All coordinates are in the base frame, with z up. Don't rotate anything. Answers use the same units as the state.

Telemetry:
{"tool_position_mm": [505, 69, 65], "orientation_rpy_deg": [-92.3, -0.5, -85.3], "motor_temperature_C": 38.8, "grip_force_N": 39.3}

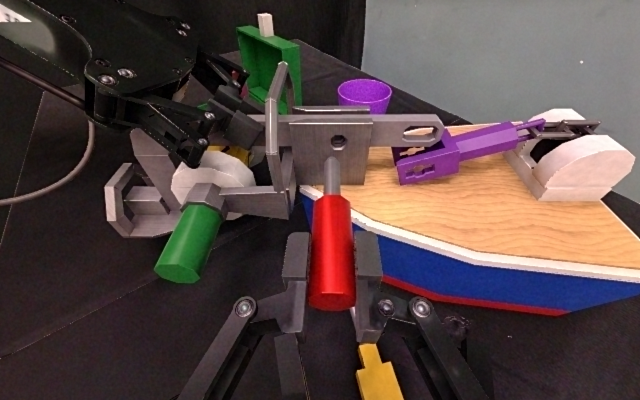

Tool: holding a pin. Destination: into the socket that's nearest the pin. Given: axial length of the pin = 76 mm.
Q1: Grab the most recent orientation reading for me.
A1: [-92.3, -0.5, -85.3]
